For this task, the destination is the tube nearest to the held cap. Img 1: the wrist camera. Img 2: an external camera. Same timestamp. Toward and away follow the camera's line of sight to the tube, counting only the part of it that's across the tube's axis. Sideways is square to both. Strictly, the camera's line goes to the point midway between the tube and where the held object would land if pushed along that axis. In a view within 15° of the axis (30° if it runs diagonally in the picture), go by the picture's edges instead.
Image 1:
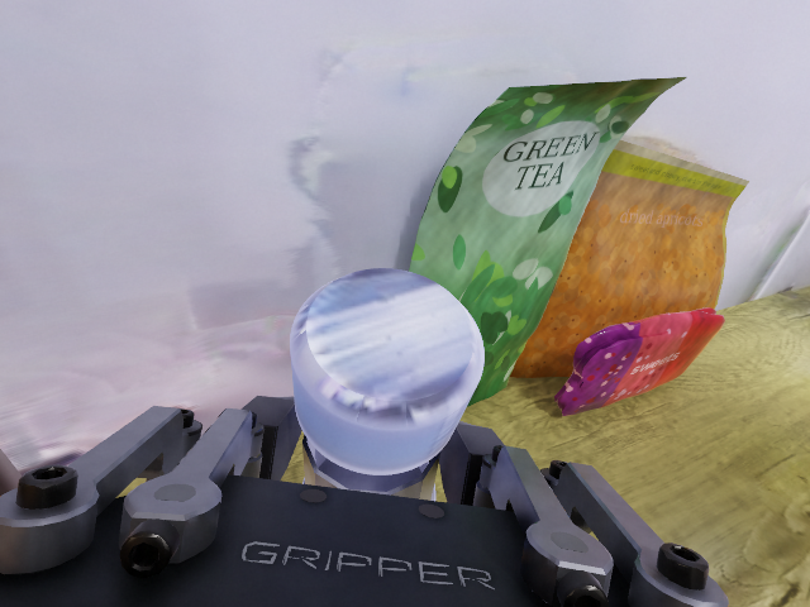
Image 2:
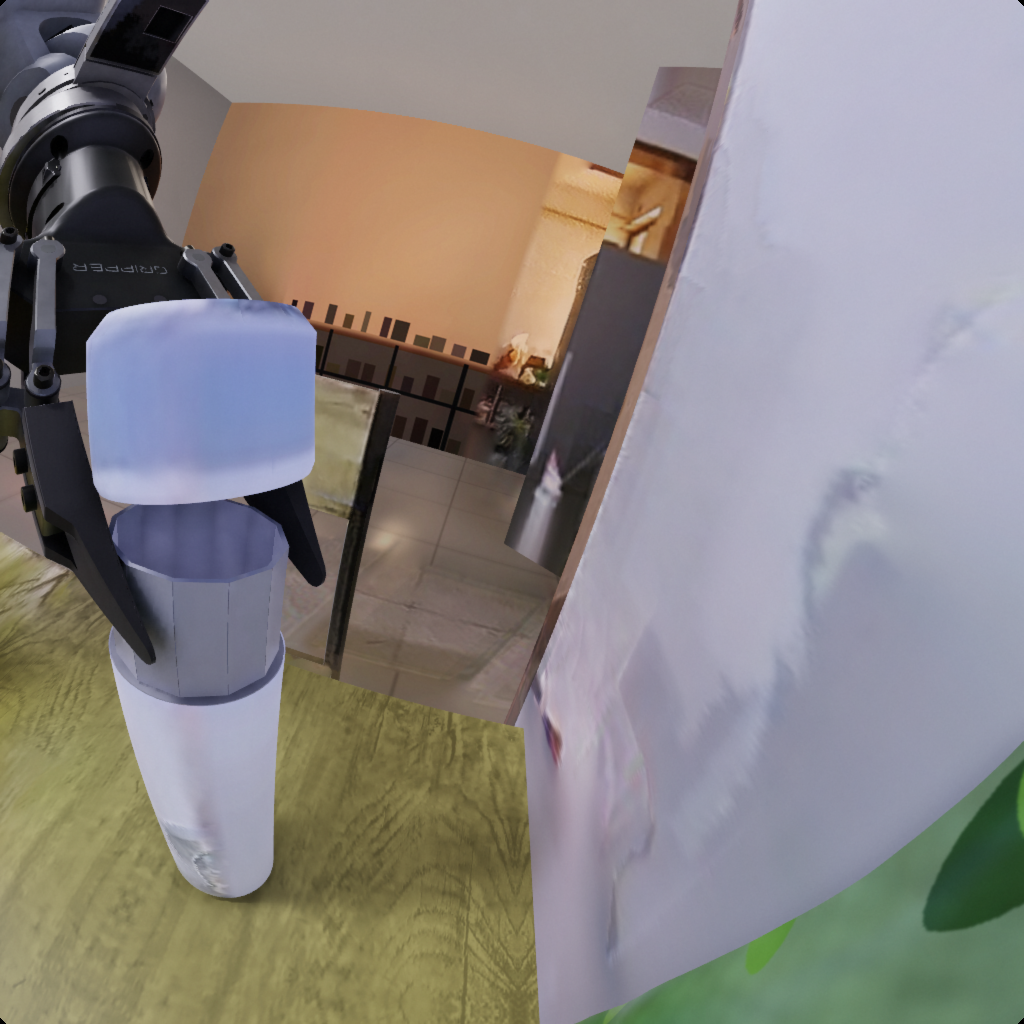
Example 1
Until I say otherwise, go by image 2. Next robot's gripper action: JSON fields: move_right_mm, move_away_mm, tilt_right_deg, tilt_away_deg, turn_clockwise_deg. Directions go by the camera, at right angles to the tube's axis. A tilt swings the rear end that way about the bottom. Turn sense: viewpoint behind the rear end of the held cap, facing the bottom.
{"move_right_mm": -0.6, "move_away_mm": 2.2, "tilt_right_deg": 10, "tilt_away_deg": -9, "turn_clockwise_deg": 0}
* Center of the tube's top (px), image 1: (373, 432)
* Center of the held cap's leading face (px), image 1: (378, 395)
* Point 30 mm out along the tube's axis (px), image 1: (378, 365)
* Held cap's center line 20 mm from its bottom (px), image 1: (385, 359)
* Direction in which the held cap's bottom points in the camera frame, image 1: [-0.15, 0.66, 0.73]
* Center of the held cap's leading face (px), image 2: (204, 473)
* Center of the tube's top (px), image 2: (197, 531)
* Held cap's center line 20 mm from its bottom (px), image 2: (200, 382)
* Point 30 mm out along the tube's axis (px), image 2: (210, 406)
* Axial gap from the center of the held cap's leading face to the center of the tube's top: 15.3 mm
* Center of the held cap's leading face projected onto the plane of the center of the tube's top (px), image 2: (199, 536)
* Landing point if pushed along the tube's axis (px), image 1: (376, 427)
